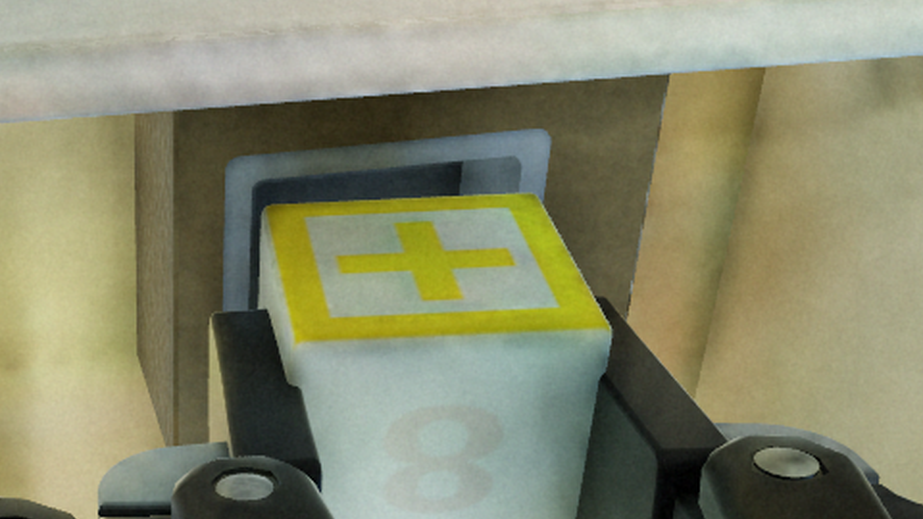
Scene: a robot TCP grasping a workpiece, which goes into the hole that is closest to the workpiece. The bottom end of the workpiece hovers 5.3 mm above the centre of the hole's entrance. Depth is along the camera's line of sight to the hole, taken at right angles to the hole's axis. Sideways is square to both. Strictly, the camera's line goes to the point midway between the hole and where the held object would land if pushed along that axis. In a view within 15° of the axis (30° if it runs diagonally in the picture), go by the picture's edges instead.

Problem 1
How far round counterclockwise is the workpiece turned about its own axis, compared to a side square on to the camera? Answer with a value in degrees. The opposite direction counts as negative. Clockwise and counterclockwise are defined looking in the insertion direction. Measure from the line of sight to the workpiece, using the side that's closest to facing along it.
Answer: -19

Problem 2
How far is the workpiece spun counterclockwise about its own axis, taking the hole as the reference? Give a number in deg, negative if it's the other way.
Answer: 0

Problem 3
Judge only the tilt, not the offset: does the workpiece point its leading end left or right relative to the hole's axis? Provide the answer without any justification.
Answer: Right

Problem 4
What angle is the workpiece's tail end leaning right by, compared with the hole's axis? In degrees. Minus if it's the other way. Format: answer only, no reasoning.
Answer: -7
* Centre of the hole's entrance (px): x=379, y=290
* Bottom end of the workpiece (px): x=389, y=313
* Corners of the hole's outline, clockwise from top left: x=252, y=178, x=523, y=155, x=493, y=390, x=245, y=415
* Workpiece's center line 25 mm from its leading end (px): x=434, y=446
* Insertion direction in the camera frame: [-0.13, -0.52, 0.85]
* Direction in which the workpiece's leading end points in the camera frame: [-0.01, -0.54, 0.84]
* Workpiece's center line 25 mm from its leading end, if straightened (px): x=465, y=440
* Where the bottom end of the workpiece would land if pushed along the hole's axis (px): x=375, y=291
